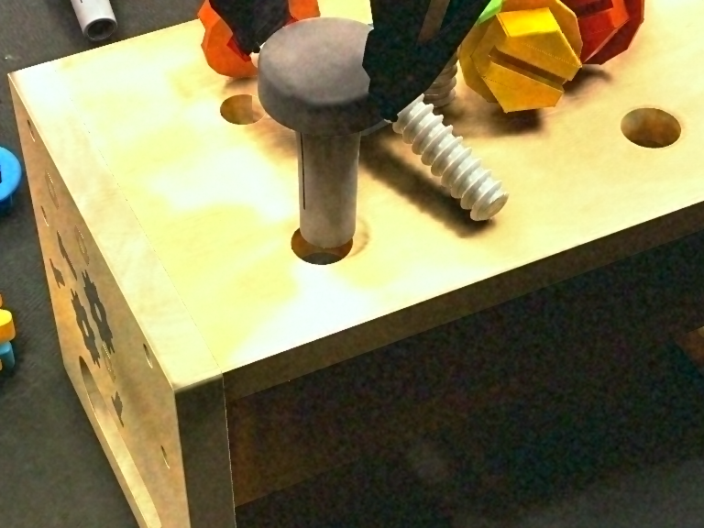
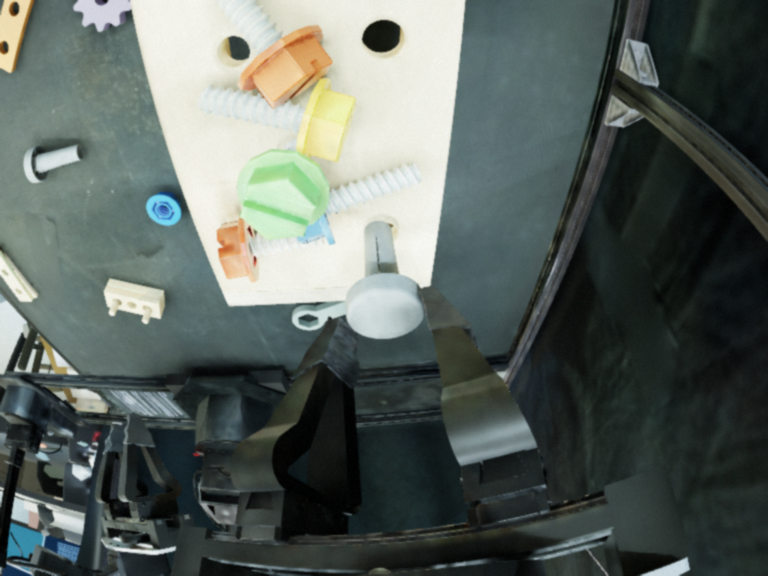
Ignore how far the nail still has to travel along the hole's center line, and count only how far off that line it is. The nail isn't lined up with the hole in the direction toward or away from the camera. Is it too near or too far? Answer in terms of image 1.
Too far

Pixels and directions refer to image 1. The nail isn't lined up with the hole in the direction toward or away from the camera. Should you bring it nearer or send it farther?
Nearer

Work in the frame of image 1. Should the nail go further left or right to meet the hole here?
left

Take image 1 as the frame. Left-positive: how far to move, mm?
1.5 mm

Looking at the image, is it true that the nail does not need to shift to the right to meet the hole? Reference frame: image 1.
Yes
